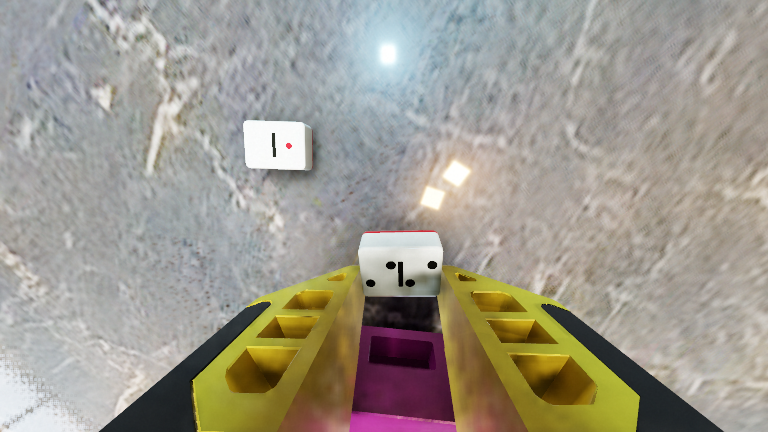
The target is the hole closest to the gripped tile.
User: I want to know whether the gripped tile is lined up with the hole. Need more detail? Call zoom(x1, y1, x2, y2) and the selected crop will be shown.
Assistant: zoom(240, 192, 480, 432)
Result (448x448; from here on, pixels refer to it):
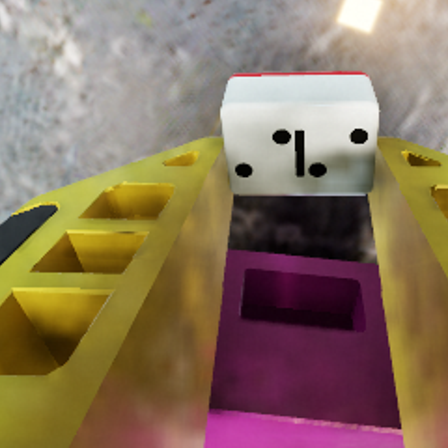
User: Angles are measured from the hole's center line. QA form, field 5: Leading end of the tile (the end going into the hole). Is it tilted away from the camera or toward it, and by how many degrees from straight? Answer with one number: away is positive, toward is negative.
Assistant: 3.5°
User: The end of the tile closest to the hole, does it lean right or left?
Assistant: It leans right.
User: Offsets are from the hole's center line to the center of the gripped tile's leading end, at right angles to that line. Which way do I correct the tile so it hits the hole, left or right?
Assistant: right
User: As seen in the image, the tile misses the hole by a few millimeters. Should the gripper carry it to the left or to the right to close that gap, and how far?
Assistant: To the right, 4.2 mm
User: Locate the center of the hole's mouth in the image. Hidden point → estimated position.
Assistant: [302, 298]
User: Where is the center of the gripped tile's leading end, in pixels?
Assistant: [300, 175]
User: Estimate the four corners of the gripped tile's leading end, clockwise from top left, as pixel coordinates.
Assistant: [236, 155], [364, 154], [373, 198], [229, 197]
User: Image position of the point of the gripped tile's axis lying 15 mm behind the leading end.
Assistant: [299, 115]
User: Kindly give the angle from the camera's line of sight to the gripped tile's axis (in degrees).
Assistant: 48.9
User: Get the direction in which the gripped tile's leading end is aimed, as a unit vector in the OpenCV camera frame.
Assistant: [0.05, 0.91, 0.42]
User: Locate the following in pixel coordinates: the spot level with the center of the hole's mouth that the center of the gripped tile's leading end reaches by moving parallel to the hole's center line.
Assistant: [284, 295]
